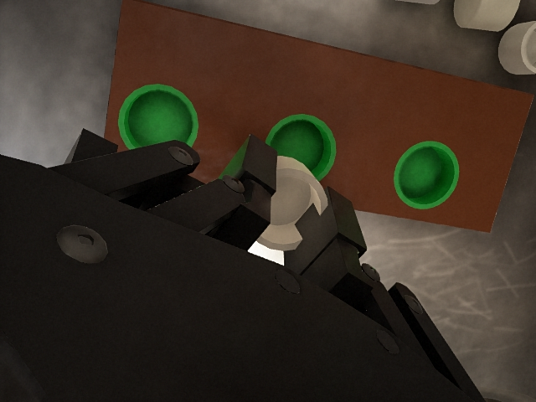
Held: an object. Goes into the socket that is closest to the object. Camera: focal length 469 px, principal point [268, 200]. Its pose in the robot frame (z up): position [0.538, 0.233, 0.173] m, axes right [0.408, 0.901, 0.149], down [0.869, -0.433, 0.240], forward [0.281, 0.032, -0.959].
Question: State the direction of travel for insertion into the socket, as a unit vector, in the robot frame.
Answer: [0.00, 0.00, -1.00]

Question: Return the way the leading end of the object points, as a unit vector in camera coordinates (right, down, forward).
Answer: [-0.10, -0.29, 0.95]

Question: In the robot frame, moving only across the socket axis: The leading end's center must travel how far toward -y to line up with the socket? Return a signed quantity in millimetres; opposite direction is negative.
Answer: -13.4

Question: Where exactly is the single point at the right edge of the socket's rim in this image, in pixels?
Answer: [331, 150]

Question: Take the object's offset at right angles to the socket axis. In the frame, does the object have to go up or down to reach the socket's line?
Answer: It has to go up in the frame.

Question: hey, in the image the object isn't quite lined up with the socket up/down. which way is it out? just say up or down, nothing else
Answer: down

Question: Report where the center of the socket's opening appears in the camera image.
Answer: [300, 151]

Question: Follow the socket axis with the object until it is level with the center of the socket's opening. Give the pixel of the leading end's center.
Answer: [261, 170]

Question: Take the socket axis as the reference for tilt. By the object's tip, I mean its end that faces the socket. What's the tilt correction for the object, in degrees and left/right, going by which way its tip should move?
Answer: 3° left

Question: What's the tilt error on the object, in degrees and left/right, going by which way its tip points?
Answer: 3° right

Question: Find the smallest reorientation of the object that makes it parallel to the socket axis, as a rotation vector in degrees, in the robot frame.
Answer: [-4, -1, 0]

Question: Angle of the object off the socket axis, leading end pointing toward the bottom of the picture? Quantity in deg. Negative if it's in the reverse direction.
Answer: -3

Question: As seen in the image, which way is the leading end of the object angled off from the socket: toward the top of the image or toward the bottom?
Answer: top

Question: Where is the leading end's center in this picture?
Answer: [277, 192]

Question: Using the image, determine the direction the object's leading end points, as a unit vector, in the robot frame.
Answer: [-0.02, 0.07, -1.00]

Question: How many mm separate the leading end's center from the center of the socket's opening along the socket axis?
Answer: Unclear when looking along the axis: probably 26 to 42 mm. A look from the side would help.

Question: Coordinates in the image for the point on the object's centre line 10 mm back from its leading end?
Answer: [283, 205]
